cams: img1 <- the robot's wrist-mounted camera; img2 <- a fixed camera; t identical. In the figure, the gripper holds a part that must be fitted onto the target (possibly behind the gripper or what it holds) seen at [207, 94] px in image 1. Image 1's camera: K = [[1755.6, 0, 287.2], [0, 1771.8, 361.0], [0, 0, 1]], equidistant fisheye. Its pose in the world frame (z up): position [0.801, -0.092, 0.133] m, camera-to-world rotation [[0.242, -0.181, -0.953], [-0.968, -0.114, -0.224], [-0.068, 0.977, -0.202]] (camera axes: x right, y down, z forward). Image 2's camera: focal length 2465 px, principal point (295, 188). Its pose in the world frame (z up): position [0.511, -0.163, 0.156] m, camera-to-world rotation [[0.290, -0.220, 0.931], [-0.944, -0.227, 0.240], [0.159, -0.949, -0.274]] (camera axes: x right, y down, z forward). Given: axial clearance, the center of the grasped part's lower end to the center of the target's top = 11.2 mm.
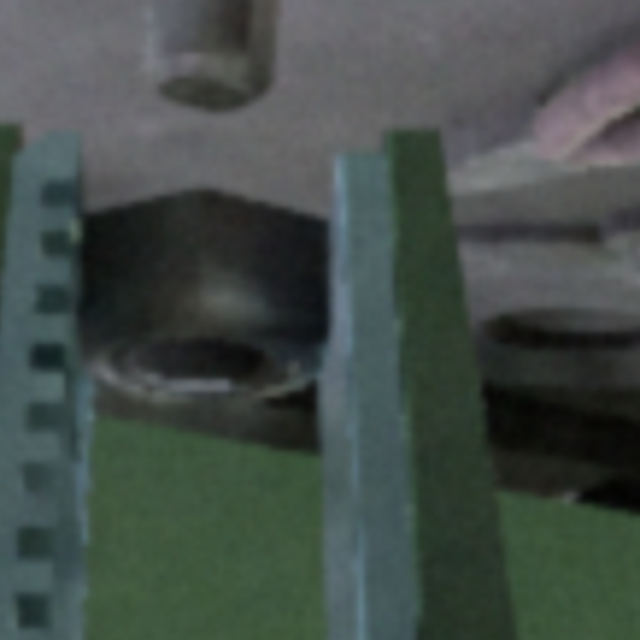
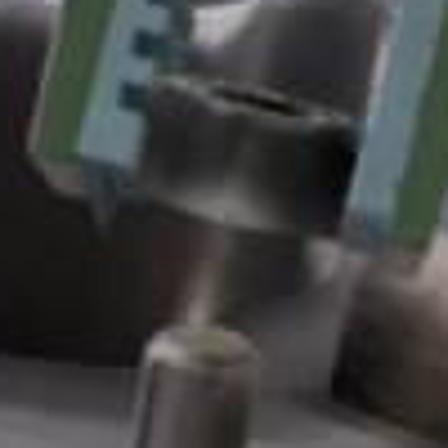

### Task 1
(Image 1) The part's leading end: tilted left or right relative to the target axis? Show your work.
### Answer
Leading end at (201, 248)
10 mm back along its center line: (199, 389)
If it were straight, that would be at (189, 394)
The difference has a component of 9.5 px right
At about 15.16 px/mm, that's 9.5 / 15.16 = 0.6 mm
Its rear end leans asin(0.6 / 10) = 3° that way, so its leading end points left
Final answer: Left
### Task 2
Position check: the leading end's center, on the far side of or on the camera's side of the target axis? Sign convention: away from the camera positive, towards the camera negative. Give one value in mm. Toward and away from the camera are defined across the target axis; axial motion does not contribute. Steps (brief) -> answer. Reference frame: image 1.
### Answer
Image 1: leading end at (201, 248), target at (207, 94)
Image 2: leading end at (235, 206), target at (207, 340)
Let g be the gap along the axis, d the offset away from image 1's camera, and s the offset to the right in image 1
s ≈ 0.5 mm
In image 1 it looks 10.3 mm out along the axis: 0.94 g + 0.34 d = 10.3
In image 2 it looks 10.7 mm out along the axis: 0.94 g - 0.34 d - 0.04 s = 10.7
Solving: g = 11.2 mm, d = -0.6 mm
Final answer: -0.6
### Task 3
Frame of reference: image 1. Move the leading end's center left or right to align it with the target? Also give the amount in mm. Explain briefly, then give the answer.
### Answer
Leading end at (201, 248), target at (207, 94)
Gap along the axis ≈ 11.2 mm
Pushed straight on, it lands at (214, 92)
Its miss has a component of 7.4 px right
Scale that way ≈ 14.4 px/mm
Offset = 7.4 / 14.4 = 0.5 mm
Final answer: 0.5 mm left
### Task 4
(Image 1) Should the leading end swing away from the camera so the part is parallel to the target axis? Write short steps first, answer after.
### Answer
If it were straight, the part would be seen about 75° from end-on
It's seen about 67° from end-on
Its rear end leans 75 - 67 = 8° towards the camera, so its leading end points away from the camera
Final answer: No
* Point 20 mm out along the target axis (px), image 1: (183, 378)
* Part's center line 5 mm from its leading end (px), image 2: (250, 144)
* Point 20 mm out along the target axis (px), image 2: (245, 97)
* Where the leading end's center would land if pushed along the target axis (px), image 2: (214, 339)
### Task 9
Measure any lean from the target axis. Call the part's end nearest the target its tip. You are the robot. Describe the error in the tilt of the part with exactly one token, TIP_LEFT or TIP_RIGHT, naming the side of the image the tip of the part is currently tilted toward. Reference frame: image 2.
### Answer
TIP_LEFT
